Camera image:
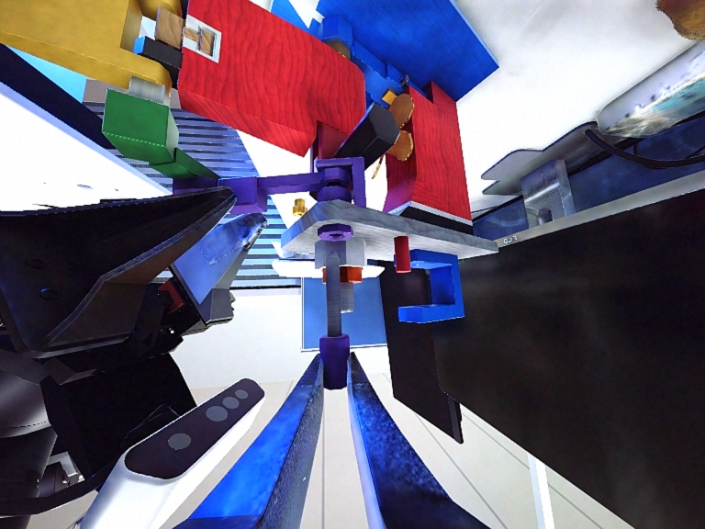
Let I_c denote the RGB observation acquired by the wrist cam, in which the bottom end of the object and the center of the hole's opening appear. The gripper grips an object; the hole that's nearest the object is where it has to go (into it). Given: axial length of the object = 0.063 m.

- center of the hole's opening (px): (335, 236)
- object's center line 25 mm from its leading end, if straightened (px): (333, 301)
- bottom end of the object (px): (331, 251)
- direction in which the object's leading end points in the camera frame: [-0.05, -0.99, 0.15]
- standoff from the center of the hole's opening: 9 mm
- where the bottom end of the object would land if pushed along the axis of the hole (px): (331, 234)
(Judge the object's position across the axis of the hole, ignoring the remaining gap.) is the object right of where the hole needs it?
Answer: no
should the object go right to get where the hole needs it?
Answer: yes
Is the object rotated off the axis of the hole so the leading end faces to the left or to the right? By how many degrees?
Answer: left, 1 deg
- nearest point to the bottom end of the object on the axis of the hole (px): (336, 253)
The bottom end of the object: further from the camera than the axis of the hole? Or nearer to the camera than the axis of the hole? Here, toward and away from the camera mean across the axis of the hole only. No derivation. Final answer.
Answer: nearer
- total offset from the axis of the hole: 5 mm
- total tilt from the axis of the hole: 1 deg
